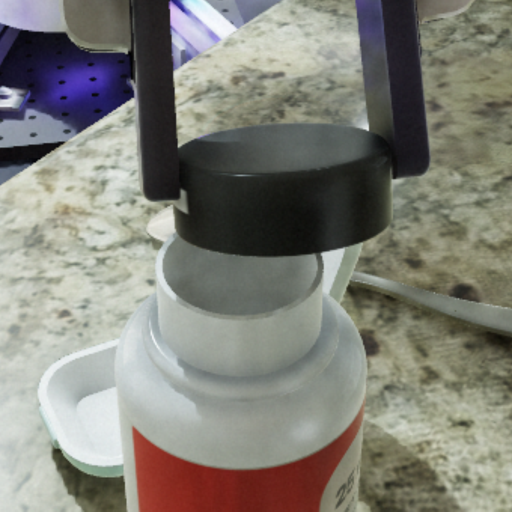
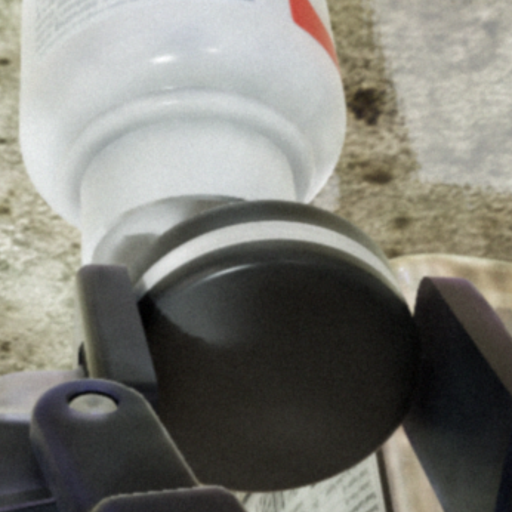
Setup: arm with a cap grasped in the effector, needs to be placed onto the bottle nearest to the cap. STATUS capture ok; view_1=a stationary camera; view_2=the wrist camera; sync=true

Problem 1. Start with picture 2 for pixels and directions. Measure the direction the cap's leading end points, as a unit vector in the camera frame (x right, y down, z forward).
[0.01, -0.54, 0.84]

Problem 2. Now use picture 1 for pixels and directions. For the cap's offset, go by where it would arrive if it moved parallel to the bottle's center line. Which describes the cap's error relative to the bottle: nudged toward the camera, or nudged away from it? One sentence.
It's nudged away from the camera.

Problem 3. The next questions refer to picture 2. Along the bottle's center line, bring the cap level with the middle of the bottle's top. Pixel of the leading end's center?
[248, 266]

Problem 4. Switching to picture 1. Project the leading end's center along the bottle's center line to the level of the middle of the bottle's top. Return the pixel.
[282, 260]

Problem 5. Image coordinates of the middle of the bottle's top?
[238, 263]

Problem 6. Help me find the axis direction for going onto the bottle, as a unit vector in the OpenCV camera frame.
[0.03, 0.83, 0.55]

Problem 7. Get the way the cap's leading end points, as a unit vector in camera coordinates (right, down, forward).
[0.08, 0.97, 0.24]

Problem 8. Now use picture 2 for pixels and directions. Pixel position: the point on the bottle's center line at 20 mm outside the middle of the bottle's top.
[201, 384]

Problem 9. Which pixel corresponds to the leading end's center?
[254, 320]

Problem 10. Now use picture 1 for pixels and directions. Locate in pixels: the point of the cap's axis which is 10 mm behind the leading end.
[279, 169]

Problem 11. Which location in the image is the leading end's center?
[283, 221]

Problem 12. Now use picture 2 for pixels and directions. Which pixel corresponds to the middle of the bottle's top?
[191, 264]

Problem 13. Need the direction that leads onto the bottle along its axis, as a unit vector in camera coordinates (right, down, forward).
[0.01, -0.79, 0.61]

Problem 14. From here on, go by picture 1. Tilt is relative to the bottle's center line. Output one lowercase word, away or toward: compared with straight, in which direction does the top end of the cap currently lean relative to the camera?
away

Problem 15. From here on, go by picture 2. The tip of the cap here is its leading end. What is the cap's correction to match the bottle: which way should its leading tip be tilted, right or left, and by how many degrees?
Right, 3 degrees

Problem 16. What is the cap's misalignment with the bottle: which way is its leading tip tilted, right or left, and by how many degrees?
Left, 3 degrees
